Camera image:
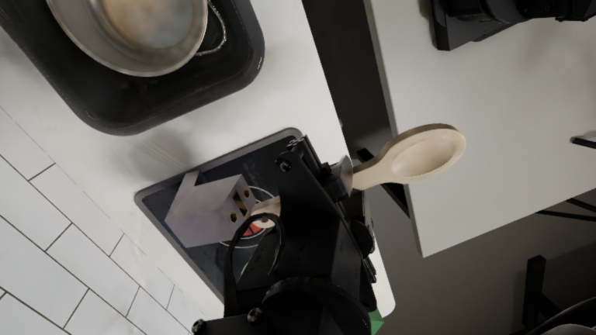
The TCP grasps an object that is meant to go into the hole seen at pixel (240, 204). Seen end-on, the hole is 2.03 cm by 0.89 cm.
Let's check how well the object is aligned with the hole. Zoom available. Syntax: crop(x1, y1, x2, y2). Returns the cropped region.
crop(210, 170, 330, 290)
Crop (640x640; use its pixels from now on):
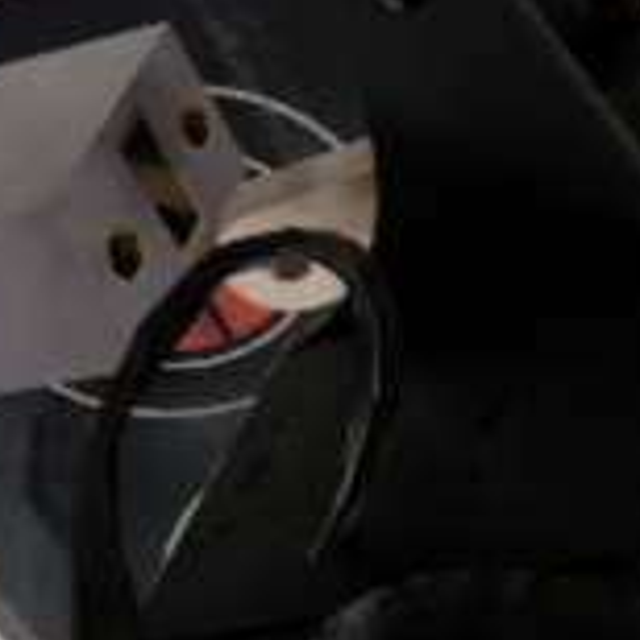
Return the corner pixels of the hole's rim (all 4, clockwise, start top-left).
(141,114), (200,215), (181,252), (119,150)
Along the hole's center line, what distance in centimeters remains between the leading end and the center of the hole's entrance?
1.33 cm
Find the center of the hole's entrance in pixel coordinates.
(161,184)
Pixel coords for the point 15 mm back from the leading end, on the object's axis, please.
(319,230)
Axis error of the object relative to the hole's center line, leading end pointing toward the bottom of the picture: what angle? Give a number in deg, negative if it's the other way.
9
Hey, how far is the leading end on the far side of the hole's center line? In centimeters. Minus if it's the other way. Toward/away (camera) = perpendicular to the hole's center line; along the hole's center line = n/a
-0.69
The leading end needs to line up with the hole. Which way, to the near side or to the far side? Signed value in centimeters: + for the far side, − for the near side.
0.69
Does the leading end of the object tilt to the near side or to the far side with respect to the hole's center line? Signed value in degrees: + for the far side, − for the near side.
-1
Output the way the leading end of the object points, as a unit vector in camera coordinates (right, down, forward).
[-0.88, 0.38, 0.28]
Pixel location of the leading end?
(230,264)
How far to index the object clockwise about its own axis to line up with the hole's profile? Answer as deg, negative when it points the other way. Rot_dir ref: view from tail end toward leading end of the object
4
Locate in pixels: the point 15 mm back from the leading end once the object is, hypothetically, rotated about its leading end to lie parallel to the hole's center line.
(323,246)
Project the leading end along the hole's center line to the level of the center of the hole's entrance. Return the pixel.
(152,279)
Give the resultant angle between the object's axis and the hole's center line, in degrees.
9°
